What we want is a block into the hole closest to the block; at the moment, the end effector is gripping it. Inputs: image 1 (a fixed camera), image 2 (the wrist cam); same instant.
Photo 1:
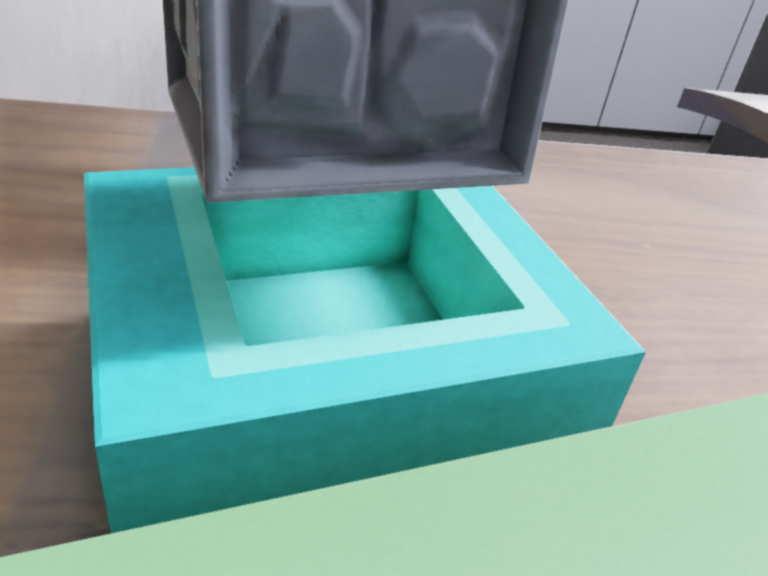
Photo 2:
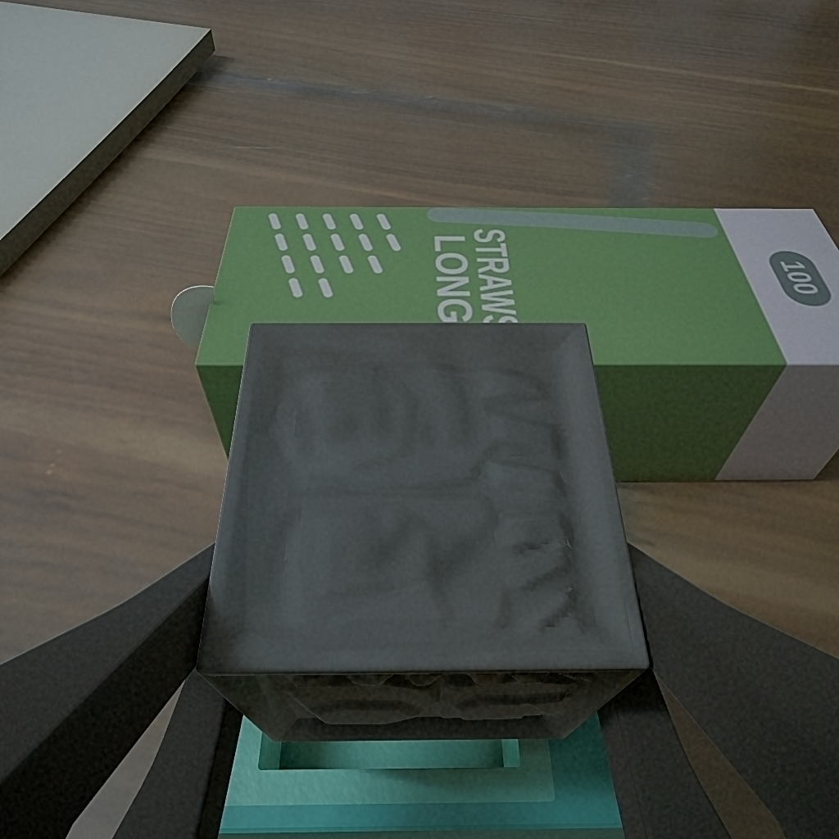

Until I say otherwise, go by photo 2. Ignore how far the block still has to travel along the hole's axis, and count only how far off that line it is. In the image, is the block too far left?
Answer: No

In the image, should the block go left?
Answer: Yes

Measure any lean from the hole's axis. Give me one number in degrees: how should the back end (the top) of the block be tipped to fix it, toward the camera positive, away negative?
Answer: -6°

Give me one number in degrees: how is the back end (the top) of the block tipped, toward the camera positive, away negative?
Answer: +6°
